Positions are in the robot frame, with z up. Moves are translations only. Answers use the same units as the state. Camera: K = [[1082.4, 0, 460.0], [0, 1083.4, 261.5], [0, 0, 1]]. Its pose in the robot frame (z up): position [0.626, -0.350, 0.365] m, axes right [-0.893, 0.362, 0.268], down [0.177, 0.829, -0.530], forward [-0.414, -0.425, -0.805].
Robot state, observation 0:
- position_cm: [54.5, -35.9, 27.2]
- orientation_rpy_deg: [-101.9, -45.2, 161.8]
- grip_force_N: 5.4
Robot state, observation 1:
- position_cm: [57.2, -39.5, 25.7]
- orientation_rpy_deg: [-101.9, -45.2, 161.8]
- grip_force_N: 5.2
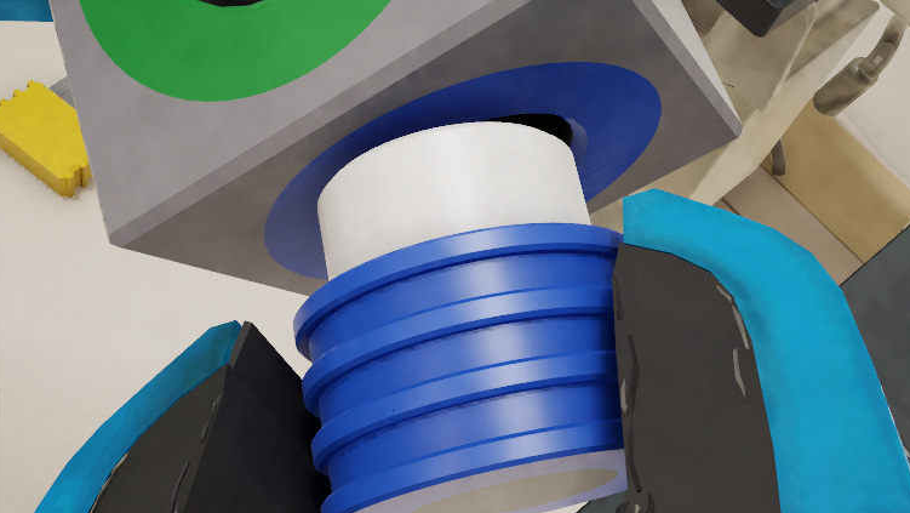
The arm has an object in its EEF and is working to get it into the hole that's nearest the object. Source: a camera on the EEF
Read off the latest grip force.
5.2 N
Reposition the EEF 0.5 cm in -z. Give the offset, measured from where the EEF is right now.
[0.0, 0.0, -0.5]
